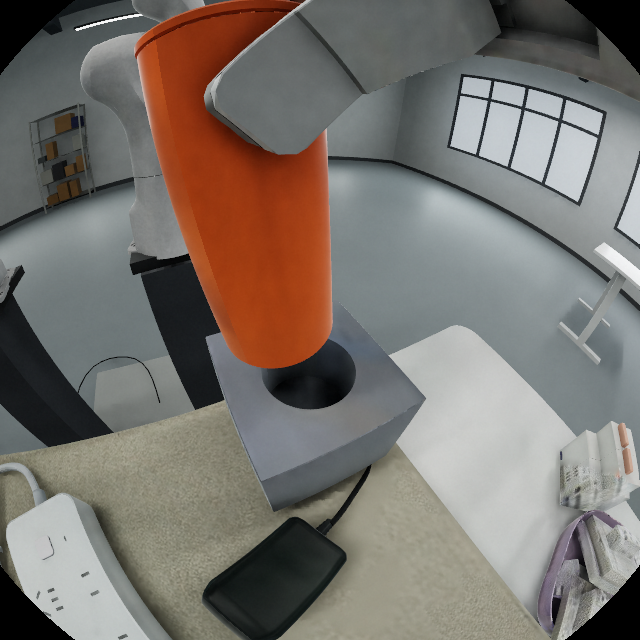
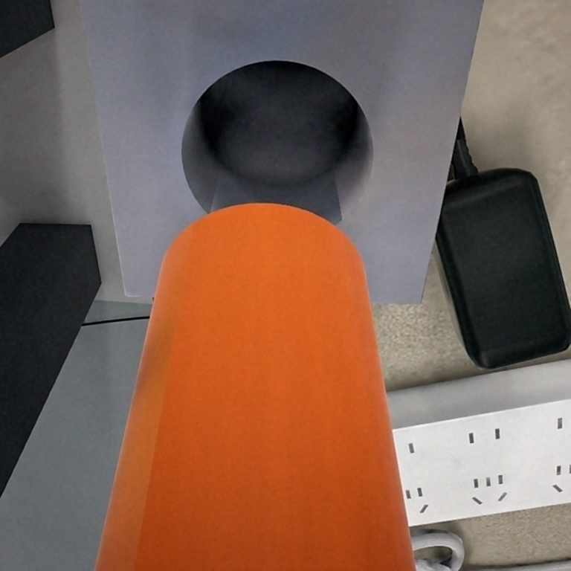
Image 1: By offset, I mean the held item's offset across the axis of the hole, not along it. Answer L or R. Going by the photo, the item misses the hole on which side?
L
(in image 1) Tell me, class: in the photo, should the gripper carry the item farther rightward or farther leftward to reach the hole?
It should carry it farther rightward.
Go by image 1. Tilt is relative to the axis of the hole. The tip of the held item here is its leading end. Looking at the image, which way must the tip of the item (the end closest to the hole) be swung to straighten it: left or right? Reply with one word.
left
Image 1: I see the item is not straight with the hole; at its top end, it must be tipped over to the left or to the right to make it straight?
It must be tipped to the right.
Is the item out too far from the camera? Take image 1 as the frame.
No
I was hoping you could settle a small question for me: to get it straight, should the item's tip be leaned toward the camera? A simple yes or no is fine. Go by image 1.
Yes
